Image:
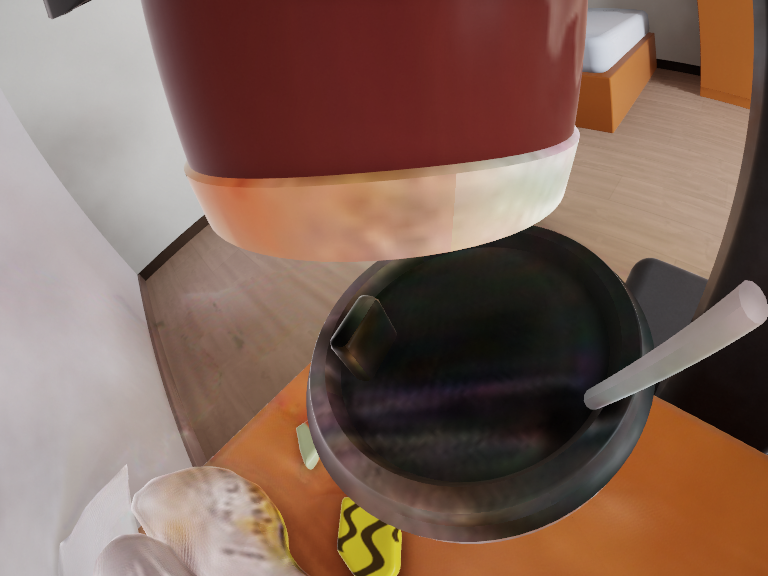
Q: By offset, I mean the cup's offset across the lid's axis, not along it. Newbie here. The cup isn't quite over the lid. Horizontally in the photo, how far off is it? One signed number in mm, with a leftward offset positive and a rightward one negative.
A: +4.3 mm
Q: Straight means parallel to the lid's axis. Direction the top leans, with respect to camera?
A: Away from the camera.
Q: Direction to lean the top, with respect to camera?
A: Toward the camera.
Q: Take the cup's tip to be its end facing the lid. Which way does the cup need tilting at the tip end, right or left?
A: Right
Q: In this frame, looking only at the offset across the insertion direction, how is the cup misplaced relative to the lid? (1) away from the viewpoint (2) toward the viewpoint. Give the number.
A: 1
